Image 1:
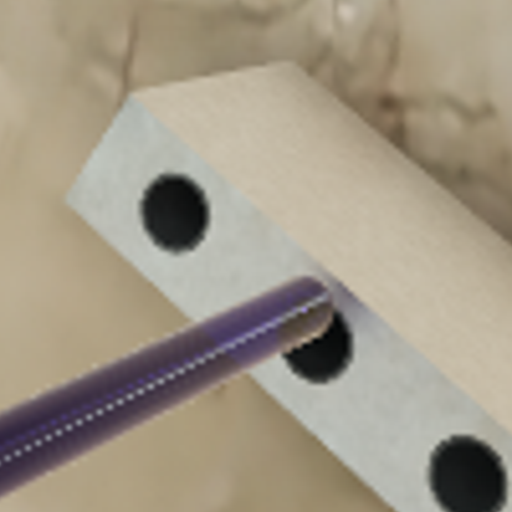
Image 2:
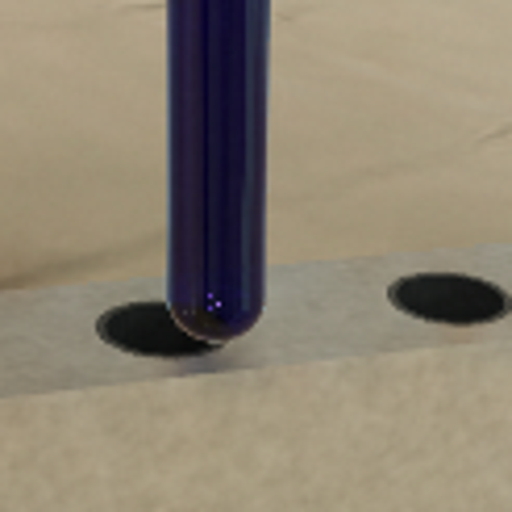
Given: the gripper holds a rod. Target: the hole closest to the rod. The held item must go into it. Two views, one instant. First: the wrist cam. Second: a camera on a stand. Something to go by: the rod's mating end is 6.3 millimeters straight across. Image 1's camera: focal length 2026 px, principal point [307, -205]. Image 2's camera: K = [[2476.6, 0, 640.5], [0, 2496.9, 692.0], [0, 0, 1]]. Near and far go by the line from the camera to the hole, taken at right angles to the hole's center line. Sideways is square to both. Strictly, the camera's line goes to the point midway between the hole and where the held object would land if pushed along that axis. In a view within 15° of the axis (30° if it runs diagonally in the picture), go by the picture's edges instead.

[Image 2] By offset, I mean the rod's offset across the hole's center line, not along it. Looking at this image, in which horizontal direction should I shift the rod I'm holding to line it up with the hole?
To the left.

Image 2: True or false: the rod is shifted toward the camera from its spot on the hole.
True

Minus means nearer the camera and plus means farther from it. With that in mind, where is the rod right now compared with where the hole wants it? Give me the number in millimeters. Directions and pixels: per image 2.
-3 mm

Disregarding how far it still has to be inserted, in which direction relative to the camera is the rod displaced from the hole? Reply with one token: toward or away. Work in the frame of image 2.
toward
